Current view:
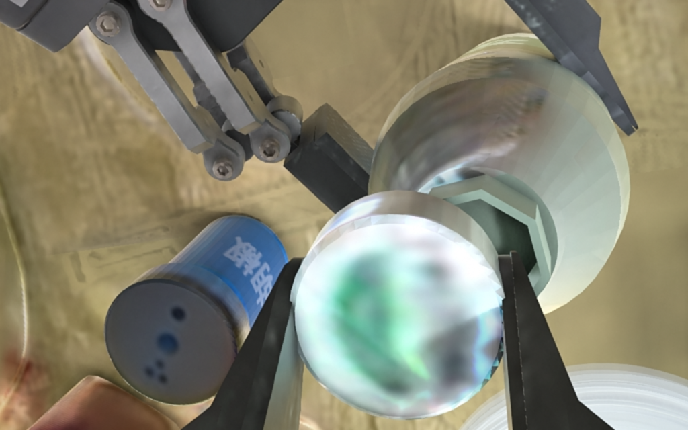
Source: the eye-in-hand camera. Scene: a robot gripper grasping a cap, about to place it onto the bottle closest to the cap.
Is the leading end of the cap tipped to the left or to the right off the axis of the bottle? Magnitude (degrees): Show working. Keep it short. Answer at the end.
Leading end at [404, 285]
10 mm back along its center line: [399, 311]
If it were straight, that would be at [392, 310]
The difference has a component of 7.1 px to the right
At about 7.13 px/mm, that's 7.1 / 7.13 = 1.0 mm
Its tail end leans asin(1.0 / 10) = 6° that way, so its leading end points to the left
Answer: 6° left
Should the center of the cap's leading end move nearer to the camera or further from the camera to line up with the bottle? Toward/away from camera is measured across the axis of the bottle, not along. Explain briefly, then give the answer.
Leading end at [404, 285], bottle at [470, 264]
Gap along the axis ≈ 11.2 mm
Pushed straight on, it lands at [415, 262]
Its miss has a component of 17.0 px further from the camera
Scale that way ≈ 5.74 px/mm
Offset = 17.0 / 5.74 = 3.0 mm
Answer: Nearer
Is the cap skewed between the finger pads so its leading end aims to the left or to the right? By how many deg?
0°
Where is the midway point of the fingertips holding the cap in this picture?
[401, 264]
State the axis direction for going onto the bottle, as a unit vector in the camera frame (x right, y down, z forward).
[0.23, -0.27, 0.94]
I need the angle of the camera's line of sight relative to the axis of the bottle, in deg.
19
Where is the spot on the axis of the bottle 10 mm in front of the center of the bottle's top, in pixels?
[465, 286]
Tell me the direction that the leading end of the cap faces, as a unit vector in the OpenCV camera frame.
[0.13, -0.29, 0.95]
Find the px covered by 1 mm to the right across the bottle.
6.2
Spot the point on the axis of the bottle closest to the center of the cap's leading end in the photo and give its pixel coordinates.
[464, 288]
